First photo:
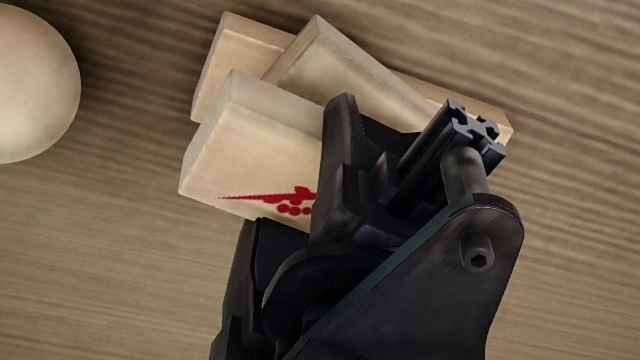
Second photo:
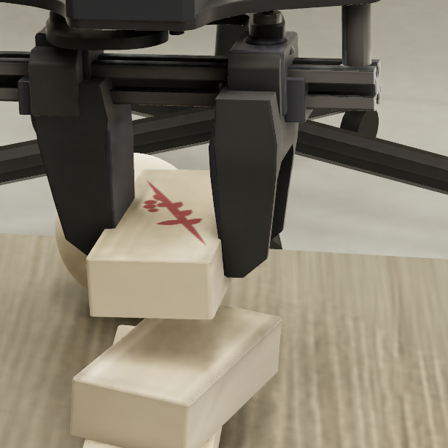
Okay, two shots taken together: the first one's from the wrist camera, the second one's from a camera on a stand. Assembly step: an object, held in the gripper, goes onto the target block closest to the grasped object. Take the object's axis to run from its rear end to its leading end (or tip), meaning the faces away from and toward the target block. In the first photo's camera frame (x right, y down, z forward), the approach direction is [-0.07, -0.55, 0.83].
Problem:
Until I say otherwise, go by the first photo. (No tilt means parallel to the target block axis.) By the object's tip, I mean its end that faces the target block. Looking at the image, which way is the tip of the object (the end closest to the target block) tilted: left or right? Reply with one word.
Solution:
right
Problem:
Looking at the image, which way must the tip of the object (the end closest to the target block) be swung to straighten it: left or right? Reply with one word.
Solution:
left
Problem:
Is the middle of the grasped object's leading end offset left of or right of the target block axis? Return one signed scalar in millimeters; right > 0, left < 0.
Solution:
-13.8
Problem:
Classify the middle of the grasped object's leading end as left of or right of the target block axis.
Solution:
Left
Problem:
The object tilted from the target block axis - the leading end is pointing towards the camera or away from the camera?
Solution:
Towards
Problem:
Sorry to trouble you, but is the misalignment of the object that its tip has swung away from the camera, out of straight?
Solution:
No
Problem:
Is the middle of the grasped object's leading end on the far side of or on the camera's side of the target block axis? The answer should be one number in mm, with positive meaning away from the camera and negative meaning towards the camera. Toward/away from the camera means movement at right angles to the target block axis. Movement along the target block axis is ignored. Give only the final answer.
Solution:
-5.3
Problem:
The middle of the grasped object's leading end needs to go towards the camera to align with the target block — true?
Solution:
No
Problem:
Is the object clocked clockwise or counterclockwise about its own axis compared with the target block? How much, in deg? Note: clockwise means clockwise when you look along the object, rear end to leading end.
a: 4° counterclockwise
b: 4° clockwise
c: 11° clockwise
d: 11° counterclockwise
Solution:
d
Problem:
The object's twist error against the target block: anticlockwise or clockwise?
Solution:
The twist error is anticlockwise.
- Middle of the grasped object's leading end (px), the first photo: (319, 159)
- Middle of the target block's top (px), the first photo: (369, 139)
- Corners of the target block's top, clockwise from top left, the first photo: (319, 32), (485, 160), (411, 228), (246, 117)
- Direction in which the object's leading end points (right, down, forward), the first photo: [-0.04, -0.64, 0.77]
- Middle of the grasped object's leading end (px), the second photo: (177, 269)
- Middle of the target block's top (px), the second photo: (180, 345)
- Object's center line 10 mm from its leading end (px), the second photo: (175, 230)
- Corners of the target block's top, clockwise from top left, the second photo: (69, 376), (172, 292), (284, 316), (189, 404)
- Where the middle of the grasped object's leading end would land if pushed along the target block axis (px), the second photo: (173, 321)
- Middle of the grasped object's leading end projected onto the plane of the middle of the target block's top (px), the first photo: (315, 132)
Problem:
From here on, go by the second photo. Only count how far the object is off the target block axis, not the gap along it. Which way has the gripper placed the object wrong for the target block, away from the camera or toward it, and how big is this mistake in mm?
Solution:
Away from the camera, 14.7 mm.
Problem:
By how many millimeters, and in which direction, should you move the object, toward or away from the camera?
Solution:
14.7 mm toward the camera
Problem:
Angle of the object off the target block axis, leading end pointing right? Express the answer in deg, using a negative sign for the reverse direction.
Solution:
7
